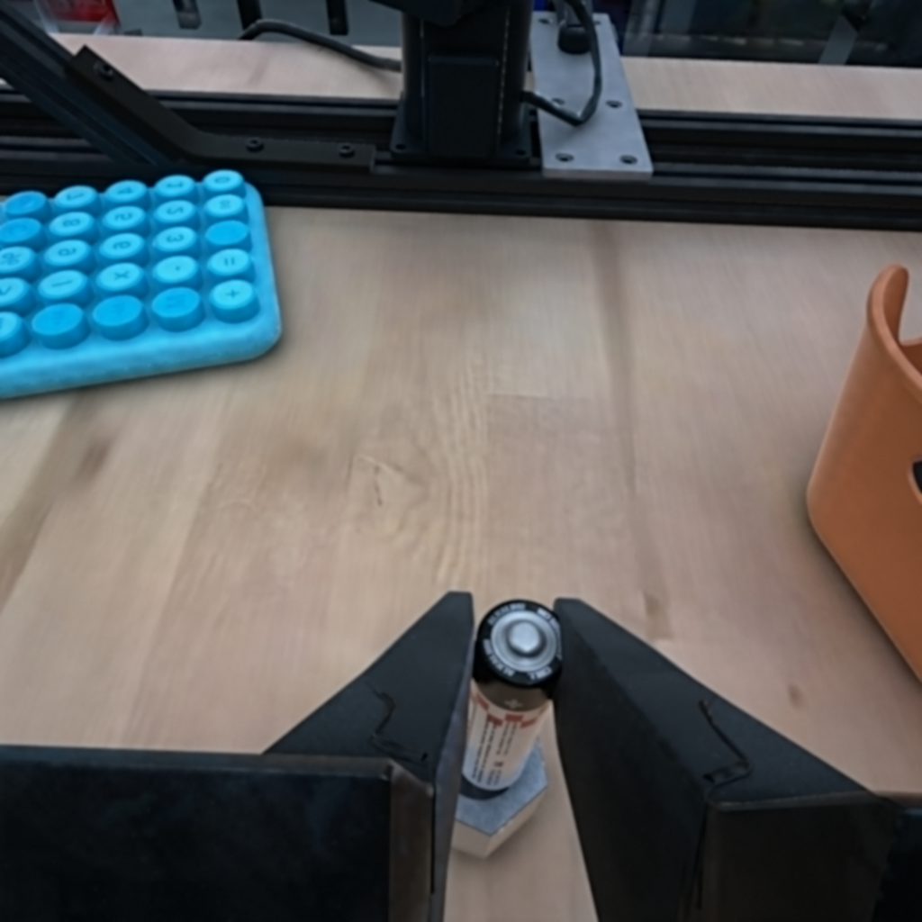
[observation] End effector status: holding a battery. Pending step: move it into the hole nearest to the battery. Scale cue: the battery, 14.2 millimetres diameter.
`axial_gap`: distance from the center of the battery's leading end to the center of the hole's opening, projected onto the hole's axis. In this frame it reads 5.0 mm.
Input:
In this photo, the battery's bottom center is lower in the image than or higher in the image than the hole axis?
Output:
Lower
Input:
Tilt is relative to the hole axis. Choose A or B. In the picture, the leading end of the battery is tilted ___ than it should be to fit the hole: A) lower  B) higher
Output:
A
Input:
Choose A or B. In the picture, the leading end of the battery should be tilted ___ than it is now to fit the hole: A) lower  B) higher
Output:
B
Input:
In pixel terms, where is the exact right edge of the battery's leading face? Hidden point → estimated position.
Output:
(525,753)
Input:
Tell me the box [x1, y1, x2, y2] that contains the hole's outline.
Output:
[439, 714, 520, 800]
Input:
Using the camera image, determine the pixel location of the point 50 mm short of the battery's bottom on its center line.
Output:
(525,636)
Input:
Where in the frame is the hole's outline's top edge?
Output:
(479,713)
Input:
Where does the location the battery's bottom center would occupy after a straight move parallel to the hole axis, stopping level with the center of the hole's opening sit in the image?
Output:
(489,759)
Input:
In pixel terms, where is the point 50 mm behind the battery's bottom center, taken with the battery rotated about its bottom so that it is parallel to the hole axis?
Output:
(512,660)
